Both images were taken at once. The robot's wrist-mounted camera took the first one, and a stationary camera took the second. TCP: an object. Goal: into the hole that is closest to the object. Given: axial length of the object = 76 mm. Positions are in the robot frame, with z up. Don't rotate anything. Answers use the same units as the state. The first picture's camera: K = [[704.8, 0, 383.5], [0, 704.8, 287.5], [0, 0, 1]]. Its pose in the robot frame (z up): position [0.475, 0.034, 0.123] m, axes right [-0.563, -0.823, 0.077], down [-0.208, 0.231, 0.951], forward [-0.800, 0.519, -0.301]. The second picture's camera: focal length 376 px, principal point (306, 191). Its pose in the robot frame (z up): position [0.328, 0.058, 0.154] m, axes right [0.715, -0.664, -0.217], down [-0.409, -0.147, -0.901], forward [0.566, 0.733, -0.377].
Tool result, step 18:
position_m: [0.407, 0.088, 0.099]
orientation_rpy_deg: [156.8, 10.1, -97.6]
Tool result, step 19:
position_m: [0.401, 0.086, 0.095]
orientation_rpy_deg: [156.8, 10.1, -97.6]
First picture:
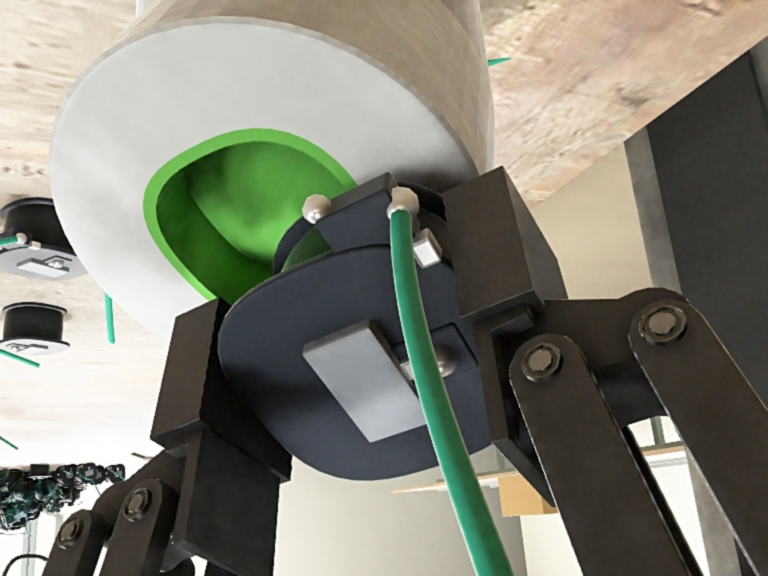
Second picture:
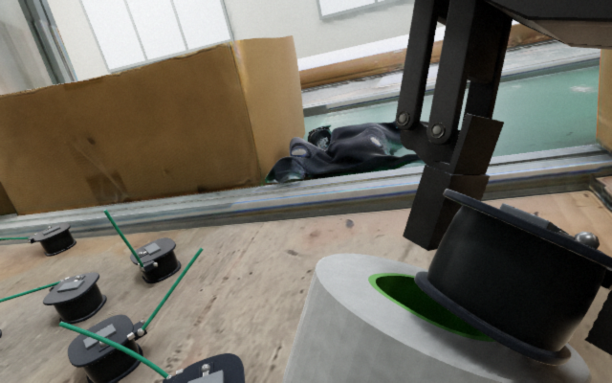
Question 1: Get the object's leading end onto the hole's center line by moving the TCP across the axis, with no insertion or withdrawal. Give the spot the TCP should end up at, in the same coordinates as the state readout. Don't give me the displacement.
[0.412, 0.102, 0.091]
